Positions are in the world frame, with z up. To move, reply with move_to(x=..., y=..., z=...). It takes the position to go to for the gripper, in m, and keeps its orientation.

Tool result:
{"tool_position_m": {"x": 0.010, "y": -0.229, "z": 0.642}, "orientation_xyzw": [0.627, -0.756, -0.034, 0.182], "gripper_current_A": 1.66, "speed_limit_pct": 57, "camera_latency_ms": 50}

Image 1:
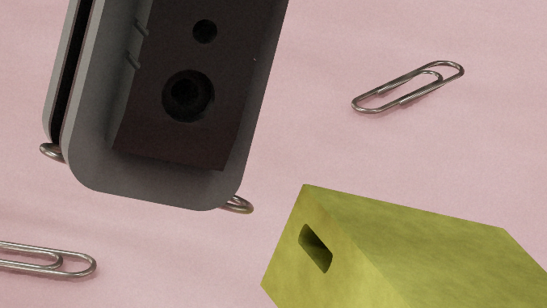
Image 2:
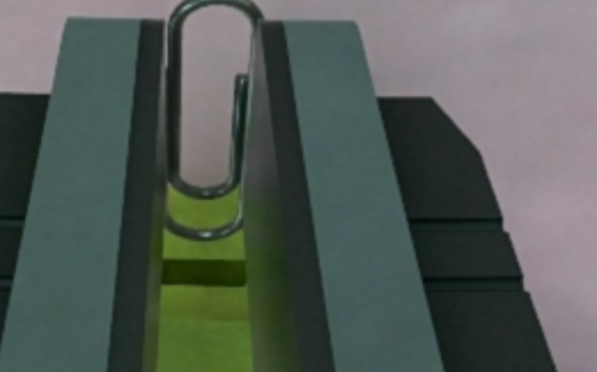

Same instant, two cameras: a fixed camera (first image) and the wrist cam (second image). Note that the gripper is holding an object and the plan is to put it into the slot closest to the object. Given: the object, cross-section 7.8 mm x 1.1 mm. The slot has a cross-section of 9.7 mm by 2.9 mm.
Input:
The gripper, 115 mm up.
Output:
move_to(x=0.010, y=-0.229, z=0.757)
